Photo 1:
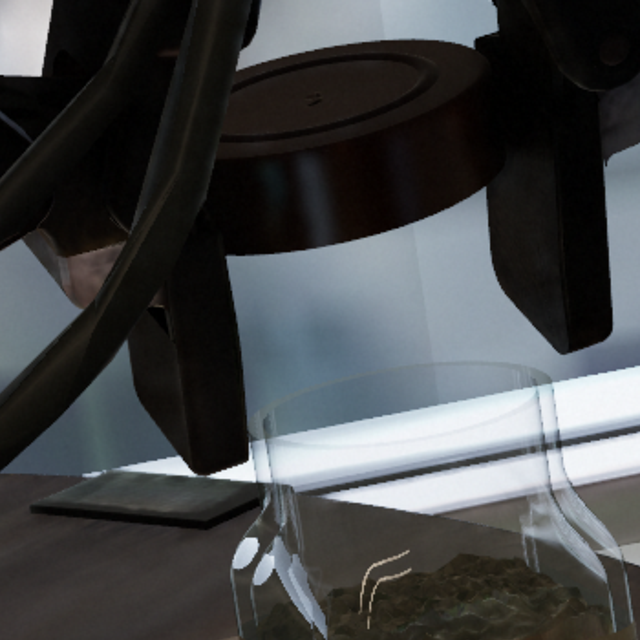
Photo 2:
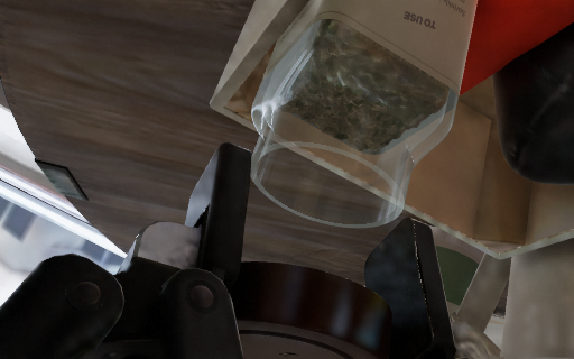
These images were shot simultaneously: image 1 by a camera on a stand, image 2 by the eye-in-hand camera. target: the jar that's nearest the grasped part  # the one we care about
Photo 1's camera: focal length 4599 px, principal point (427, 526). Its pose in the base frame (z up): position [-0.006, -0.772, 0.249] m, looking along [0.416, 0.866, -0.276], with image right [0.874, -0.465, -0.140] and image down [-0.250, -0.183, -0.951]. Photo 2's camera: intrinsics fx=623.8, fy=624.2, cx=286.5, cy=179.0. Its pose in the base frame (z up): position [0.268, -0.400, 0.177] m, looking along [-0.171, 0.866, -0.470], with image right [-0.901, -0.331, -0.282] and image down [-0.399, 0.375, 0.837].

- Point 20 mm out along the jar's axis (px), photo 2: (302, 263)
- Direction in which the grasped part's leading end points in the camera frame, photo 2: [0.17, -0.85, 0.50]
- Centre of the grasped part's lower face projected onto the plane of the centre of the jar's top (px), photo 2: (325, 200)
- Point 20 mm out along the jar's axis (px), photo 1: (376, 248)
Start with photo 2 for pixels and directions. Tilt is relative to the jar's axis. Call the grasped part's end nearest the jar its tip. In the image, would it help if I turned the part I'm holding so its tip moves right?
Yes
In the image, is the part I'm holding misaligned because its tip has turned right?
No
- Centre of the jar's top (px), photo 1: (399, 404)
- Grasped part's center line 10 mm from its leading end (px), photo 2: (287, 344)
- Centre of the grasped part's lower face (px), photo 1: (332, 191)
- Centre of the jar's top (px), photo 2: (324, 188)
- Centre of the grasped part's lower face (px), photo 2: (295, 302)
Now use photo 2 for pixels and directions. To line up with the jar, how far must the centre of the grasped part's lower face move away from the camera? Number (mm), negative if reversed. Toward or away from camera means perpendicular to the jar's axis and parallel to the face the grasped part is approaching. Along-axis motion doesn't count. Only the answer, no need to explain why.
-6
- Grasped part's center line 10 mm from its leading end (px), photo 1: (315, 114)
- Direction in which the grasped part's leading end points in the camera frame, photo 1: [0.20, 0.91, 0.36]
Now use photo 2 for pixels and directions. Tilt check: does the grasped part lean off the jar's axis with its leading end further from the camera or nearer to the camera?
Further
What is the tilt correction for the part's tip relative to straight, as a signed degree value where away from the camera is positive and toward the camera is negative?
-2°
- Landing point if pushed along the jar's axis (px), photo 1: (363, 401)
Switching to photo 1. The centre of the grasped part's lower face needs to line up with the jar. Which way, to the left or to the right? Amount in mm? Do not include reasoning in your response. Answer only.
Right, 4 mm
